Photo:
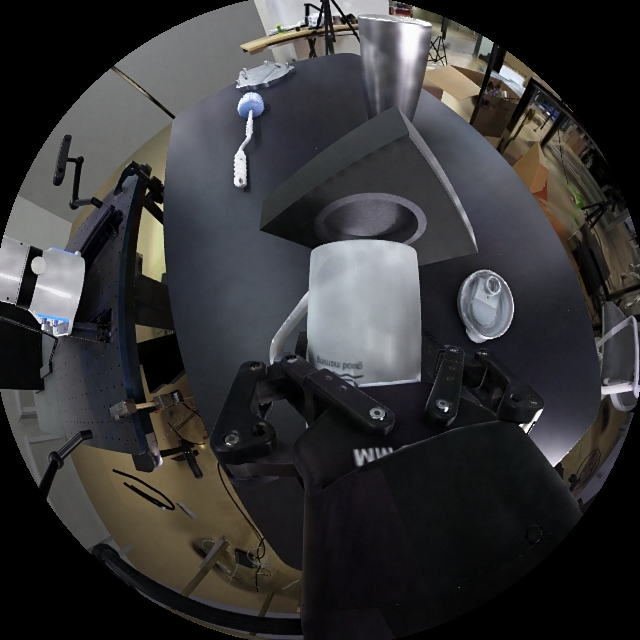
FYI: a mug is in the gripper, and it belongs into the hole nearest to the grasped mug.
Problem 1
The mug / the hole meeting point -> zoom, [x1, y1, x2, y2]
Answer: [200, 110, 500, 410]
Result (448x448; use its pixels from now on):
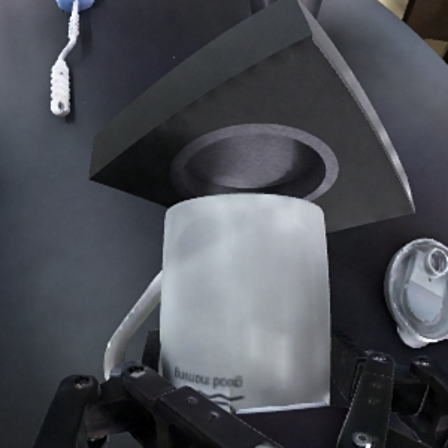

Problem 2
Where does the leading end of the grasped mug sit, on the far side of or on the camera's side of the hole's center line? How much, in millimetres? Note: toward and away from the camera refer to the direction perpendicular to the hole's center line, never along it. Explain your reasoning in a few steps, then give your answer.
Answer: Leading end at [245, 210], hole at [255, 177]
Gap along the axis ≈ 24.2 mm
Pushed straight in, it lands at [241, 165]
Its miss has a component of 12.8 px towards the camera
Scale that way ≈ 1.04 px/mm
Offset = 12.8 / 1.04 = 12.3 mm
So: 12.3 mm to the camera's side

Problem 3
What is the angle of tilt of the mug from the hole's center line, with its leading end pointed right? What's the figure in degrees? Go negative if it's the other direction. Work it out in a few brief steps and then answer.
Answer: Leading end at [245, 210]
50 mm back along its center line: [246, 321]
If it were straight, that would be at [250, 321]
The difference has a component of 5.0 px left
At about 2.29 px/mm, that's 5.0 / 2.29 = 2.2 mm
Its rear end leans asin(2.2 / 50) = 3° that way, so its leading end points right
So: 3

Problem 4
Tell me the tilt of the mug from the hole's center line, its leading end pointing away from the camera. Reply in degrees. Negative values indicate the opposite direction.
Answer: -14
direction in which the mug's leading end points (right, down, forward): [-0.02, -0.99, -0.12]
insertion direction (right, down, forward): [0.00, -0.99, 0.14]
